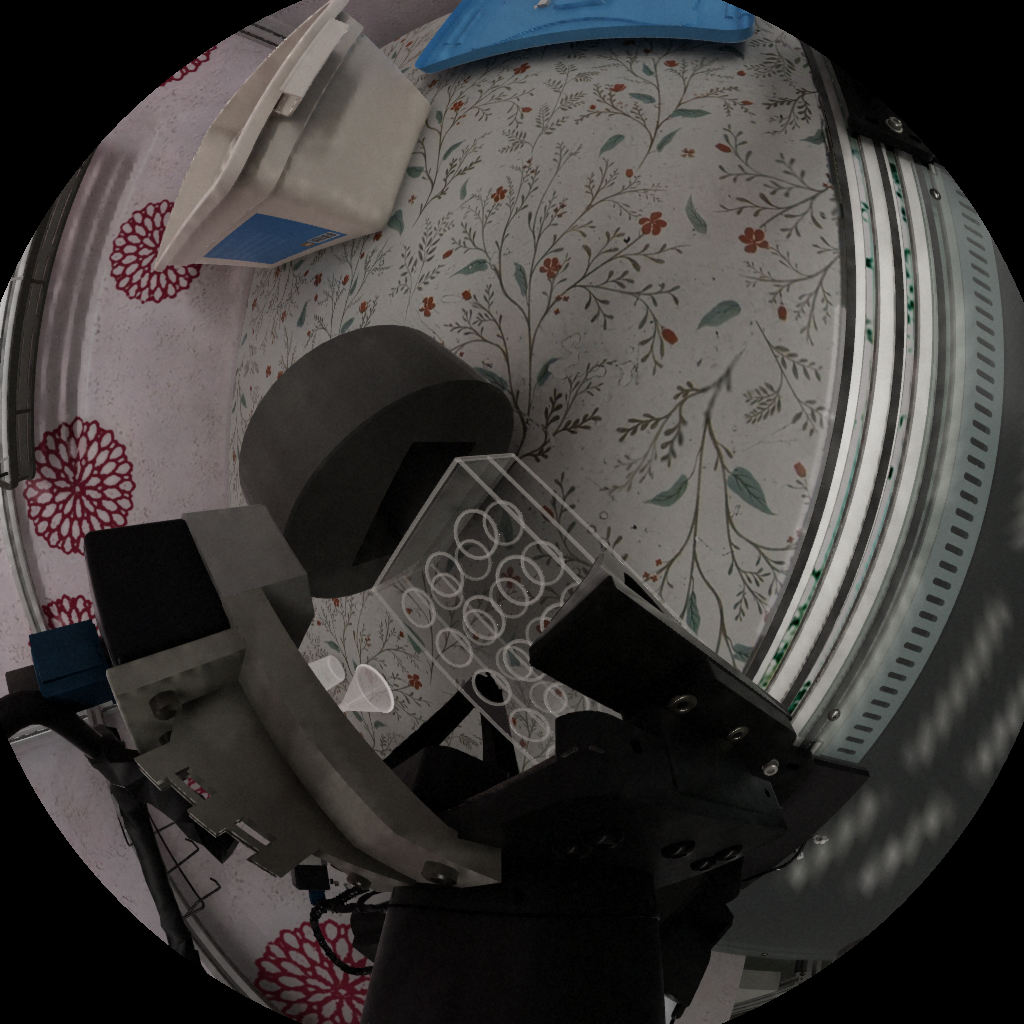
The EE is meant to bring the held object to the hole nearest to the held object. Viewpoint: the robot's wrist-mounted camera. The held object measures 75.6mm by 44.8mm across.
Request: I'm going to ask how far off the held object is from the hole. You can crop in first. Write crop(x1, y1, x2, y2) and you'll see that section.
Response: crop(180, 270, 610, 700)
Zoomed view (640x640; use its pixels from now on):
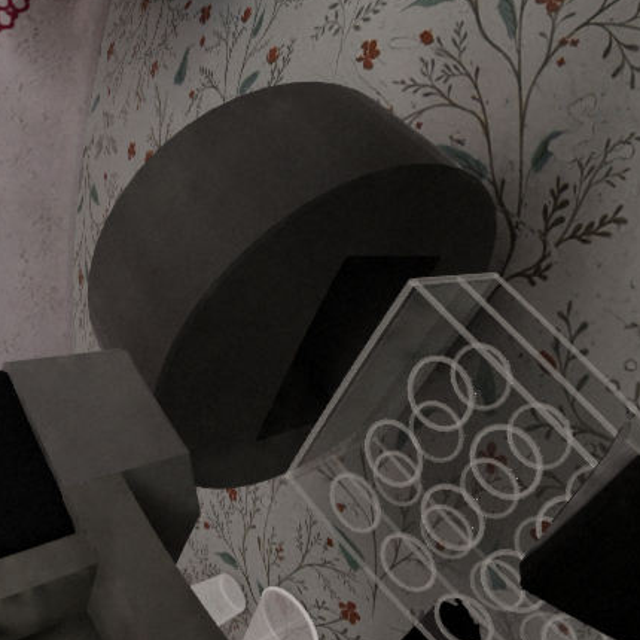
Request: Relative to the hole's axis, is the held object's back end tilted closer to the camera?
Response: No
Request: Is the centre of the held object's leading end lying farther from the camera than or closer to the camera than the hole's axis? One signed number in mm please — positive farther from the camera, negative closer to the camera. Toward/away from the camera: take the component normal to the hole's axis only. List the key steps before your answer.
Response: Leading end at (386, 374), hole at (345, 349)
Gap along the axis ≈ 24.7 mm
Pushed straight in, it lands at (336, 319)
Its miss has a component of 28.2 px closer to the camera
Scale that way ≈ 1.48 px/mm
Offset = 28.2 / 1.48 = 19.1 mm
=> -19.1
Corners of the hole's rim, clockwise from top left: (346, 255), (442, 256), (345, 413), (254, 441)
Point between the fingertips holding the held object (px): (530, 535)
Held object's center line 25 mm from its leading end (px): (444, 438)
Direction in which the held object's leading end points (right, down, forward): [-0.69, -0.69, 0.22]
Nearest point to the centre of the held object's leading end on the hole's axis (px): (391, 401)
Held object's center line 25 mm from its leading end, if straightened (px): (444, 436)
